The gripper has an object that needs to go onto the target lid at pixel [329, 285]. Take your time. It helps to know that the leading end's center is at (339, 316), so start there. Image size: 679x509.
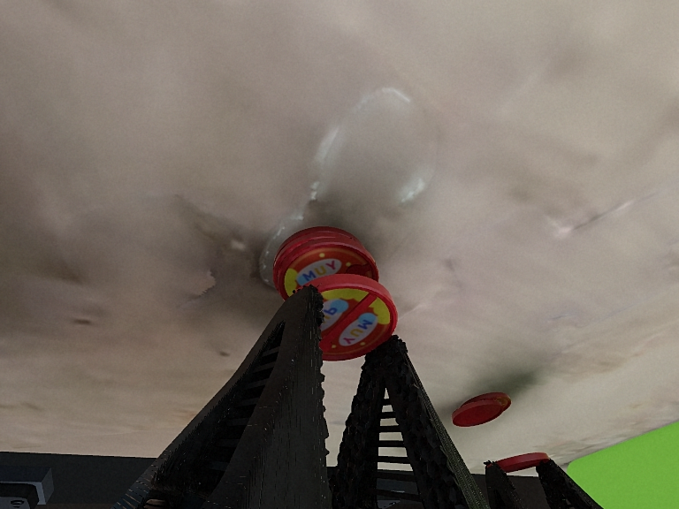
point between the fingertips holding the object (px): (348, 317)
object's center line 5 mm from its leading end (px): (340, 325)
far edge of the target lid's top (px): (333, 318)
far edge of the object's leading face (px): (342, 349)
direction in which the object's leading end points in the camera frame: [-0.10, -0.58, 0.81]
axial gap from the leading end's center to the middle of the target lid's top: 17 mm
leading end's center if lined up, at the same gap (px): (331, 311)
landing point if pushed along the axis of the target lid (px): (336, 289)
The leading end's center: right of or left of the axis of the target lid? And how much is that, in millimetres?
right, 3 mm
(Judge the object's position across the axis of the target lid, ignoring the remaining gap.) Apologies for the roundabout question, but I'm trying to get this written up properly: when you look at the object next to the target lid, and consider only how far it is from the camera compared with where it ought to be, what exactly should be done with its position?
Move it closer to the camera
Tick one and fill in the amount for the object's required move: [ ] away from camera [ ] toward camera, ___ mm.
Toward camera, 4 mm
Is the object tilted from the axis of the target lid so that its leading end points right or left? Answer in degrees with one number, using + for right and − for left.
0
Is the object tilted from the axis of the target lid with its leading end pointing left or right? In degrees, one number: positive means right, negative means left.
0
